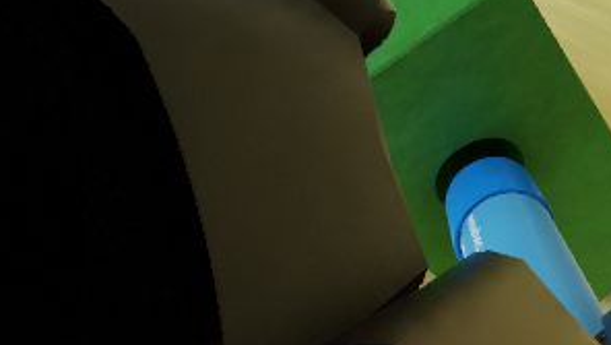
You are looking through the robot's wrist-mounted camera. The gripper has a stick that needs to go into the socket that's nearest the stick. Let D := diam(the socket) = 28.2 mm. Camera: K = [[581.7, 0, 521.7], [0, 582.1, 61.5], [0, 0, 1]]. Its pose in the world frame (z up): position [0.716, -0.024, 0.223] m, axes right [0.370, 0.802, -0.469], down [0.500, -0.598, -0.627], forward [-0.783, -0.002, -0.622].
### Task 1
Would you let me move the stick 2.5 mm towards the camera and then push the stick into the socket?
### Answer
No. Tilt the stick's back end 18° away from the camera, pivoting on its leading end. Then make that move, and push it straight in.
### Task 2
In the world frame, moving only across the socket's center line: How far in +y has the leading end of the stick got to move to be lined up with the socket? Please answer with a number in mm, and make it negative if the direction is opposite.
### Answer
0.9
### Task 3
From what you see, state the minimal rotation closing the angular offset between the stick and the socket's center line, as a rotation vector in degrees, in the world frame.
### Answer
[0, 18, -3]
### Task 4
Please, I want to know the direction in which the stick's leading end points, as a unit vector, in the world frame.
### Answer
[-0.95, -0.04, -0.31]
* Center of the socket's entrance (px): (480, 175)
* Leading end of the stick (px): (490, 197)
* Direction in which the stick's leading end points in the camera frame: [-0.24, -0.25, 0.94]
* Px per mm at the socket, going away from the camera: 2.4
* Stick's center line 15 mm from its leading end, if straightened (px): (508, 235)
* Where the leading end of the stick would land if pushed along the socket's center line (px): (482, 181)
